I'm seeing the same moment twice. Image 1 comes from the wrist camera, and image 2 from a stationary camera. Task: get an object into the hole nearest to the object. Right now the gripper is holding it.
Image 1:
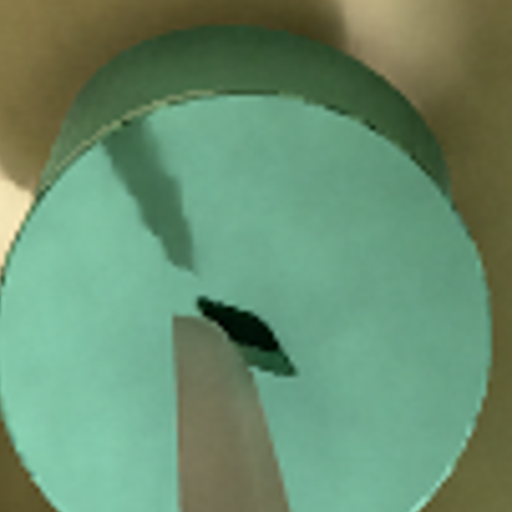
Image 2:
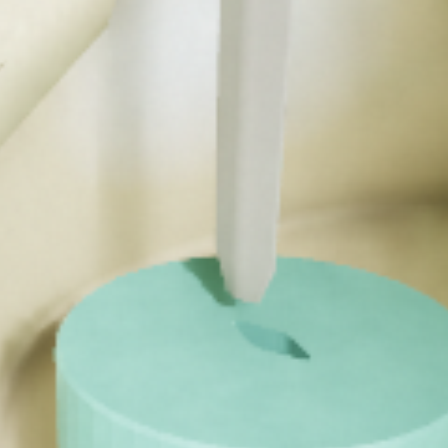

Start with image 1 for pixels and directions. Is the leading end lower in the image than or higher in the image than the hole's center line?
Higher
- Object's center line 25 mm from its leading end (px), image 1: (219, 406)
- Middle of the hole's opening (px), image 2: (270, 340)
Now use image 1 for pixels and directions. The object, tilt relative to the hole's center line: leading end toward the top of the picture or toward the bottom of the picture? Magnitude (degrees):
Up, 8.3°
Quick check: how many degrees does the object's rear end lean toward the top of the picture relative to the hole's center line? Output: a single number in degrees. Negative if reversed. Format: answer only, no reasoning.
-8.3
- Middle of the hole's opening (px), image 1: (245, 338)
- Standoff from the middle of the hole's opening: 4.2 mm
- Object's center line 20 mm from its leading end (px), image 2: (246, 127)
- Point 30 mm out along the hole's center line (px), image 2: (289, 66)
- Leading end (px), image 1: (209, 331)
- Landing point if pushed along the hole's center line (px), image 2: (240, 331)
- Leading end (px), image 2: (242, 296)
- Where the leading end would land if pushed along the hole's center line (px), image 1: (207, 326)
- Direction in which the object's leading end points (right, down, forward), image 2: [-0.10, 0.84, 0.53]
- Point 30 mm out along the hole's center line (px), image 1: (265, 376)
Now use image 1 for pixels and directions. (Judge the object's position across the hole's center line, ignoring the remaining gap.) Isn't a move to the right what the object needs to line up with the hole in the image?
Yes
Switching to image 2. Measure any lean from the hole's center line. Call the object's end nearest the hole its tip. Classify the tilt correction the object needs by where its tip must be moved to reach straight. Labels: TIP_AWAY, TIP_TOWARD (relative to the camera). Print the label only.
TIP_TOWARD
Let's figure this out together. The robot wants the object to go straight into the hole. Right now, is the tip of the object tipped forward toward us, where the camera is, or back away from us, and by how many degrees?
Back away from us, 8.1 degrees.
